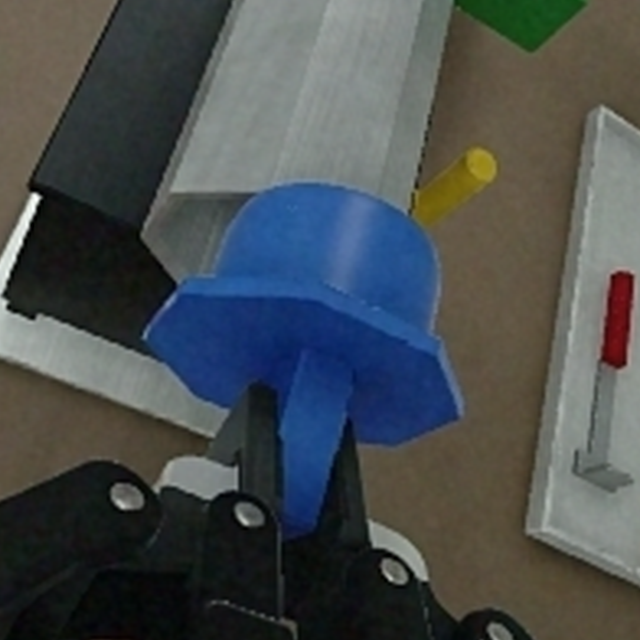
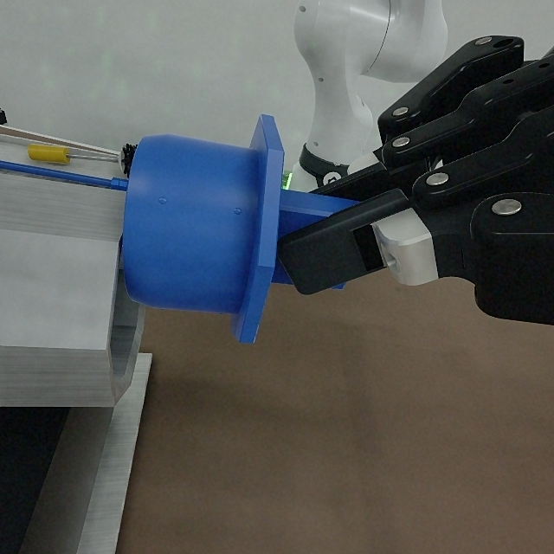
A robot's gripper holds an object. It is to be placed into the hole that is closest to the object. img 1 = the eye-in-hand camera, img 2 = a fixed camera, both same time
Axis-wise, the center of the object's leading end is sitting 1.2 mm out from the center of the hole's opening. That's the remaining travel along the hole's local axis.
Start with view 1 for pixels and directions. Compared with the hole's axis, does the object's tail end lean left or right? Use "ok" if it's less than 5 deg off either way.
ok

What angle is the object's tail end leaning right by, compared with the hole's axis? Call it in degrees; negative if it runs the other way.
-1

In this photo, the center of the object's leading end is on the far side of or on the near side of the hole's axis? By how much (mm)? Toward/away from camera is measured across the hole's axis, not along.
18.9 mm to the near side

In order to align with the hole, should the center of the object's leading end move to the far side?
yes

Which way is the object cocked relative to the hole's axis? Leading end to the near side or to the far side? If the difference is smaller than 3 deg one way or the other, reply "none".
none

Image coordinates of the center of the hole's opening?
(265, 267)

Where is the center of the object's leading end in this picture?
(336, 248)

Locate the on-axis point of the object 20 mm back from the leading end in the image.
(315, 325)

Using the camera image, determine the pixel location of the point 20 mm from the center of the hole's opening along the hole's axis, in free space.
(243, 339)

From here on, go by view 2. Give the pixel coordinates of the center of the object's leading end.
(142, 220)

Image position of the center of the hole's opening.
(134, 297)

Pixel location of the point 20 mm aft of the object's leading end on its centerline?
(213, 229)

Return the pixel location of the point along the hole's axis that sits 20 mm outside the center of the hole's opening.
(201, 302)

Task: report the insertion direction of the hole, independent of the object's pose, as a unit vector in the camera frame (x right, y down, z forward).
[-0.97, -0.09, -0.23]

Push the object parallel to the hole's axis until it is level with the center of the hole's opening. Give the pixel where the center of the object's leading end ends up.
(137, 220)

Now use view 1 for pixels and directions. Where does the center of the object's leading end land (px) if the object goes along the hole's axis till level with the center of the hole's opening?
(337, 244)

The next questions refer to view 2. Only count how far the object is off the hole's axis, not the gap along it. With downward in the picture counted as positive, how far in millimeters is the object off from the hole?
-22.7 mm

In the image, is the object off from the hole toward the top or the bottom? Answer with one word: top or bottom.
top

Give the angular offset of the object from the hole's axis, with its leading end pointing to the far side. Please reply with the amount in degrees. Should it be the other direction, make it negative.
1
